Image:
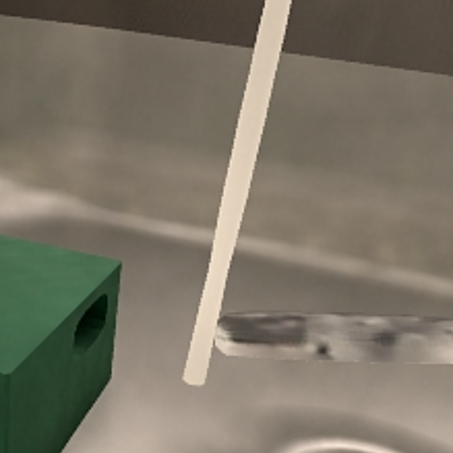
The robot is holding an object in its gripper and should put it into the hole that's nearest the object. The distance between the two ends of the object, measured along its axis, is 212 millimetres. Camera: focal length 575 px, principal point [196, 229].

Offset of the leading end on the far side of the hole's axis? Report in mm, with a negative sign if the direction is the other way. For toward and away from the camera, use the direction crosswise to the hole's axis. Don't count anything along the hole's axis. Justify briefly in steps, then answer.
Leading end at [216, 332], hole at [91, 325]
Gap along the axis ≈ 29.5 mm
Pushed straight in, it lands at [108, 307]
Its miss has a component of 11.6 px away from the camera
Scale that way ≈ 1.19 px/mm
Offset = 11.6 / 1.19 = 9.7 mm
Answer: 9.7
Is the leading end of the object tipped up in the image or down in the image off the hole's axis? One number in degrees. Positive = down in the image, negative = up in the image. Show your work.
Leading end at [216, 332]
50 mm back along its center line: [421, 339]
If it were straight, that would be at [419, 379]
The difference has a component of 39.7 px up in the image
At about 4.19 px/mm, that's 39.7 / 4.19 = 9.5 mm
Its rear end leans asin(9.5 / 50) = 11° that way, so its leading end points down in the image
Answer: 11
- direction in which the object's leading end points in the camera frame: [-0.99, -0.01, 0.14]
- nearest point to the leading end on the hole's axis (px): [207, 353]
